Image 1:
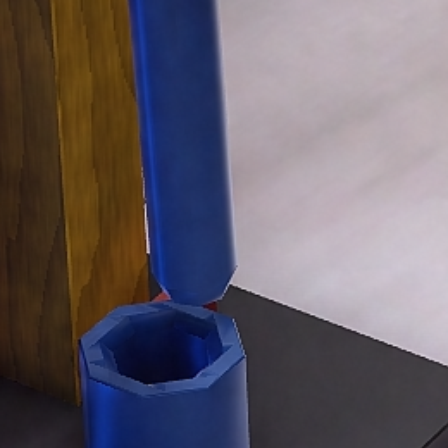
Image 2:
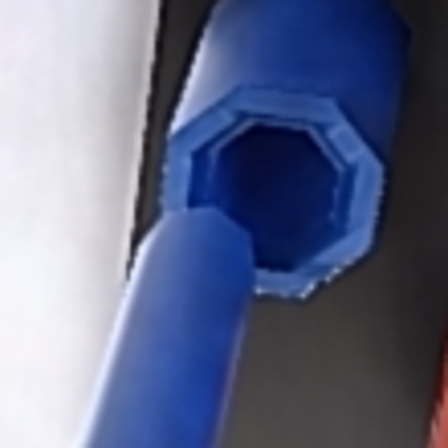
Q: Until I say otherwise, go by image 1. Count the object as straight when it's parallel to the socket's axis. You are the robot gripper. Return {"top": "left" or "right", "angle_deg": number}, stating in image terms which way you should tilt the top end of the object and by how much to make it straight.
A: {"top": "right", "angle_deg": 1.5}

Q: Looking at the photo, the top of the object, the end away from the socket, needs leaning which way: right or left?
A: right

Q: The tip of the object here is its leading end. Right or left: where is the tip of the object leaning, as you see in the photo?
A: right

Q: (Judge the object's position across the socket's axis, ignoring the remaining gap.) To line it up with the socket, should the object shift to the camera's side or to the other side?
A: the other side

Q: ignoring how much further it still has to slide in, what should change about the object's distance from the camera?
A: make it farther

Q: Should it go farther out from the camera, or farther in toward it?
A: Farther out from the camera, 2 mm.

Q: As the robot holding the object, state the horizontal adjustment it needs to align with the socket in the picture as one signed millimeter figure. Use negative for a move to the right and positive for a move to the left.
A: +4 mm
